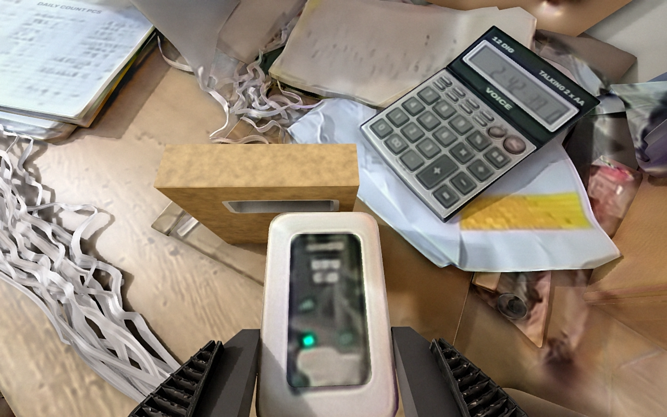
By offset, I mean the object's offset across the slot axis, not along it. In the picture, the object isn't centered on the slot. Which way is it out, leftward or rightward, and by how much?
Rightward, 24 mm
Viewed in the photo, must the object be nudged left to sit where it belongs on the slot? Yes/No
Yes
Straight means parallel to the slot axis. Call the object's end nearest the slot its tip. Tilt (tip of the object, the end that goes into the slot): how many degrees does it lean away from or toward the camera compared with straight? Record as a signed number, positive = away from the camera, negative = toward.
-2°
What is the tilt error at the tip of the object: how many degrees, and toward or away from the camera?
2° toward the camera
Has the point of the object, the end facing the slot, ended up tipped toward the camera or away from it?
Toward the camera
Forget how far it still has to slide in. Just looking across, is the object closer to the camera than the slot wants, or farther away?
closer
